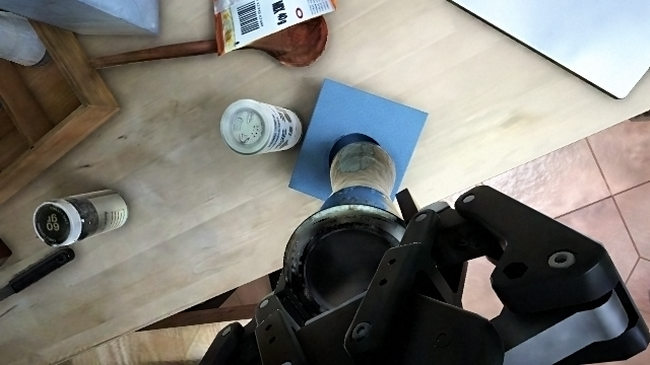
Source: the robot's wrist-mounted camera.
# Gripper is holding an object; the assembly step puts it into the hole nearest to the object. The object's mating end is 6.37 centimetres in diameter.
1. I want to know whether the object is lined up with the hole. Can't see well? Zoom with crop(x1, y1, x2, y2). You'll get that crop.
crop(260, 90, 480, 310)
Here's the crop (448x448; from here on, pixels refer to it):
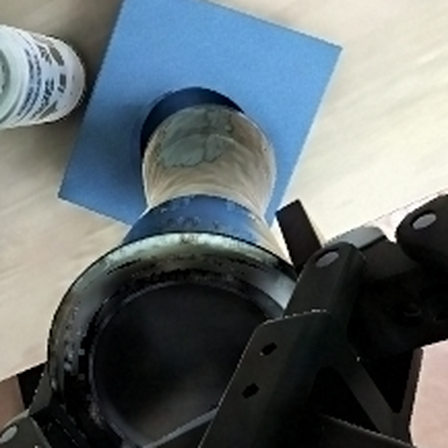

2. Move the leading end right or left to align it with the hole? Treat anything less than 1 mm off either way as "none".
left

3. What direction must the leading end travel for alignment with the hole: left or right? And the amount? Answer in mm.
left, 9.6 mm

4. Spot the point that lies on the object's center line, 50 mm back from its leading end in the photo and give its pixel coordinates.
(207, 198)

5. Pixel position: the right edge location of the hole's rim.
(257, 151)

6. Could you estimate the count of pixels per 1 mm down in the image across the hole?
2.0

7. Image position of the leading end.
(208, 169)

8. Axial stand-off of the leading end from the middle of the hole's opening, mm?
Can't tell exactly when looking along the axis: about 0 to 25 mm. A side view would help.

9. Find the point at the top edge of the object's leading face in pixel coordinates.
(209, 102)

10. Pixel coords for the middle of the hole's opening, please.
(192, 150)

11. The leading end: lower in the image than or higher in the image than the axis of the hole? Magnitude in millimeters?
lower, 7.2 mm

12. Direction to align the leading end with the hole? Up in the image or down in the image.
up

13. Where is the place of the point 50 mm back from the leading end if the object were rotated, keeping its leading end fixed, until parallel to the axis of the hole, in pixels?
(201, 183)

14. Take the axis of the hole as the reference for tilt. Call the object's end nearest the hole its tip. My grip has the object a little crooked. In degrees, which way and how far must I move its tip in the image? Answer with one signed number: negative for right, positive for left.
-3°

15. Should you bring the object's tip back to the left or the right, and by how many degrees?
The right, 3°

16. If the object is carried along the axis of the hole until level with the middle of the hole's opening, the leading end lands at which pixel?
(211, 165)

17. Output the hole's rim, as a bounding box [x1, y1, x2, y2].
[129, 87, 256, 212]

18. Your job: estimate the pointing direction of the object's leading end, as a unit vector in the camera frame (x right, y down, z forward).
[0.11, -0.26, 0.96]

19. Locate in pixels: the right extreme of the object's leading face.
(276, 169)

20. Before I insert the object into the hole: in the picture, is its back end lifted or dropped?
Dropped
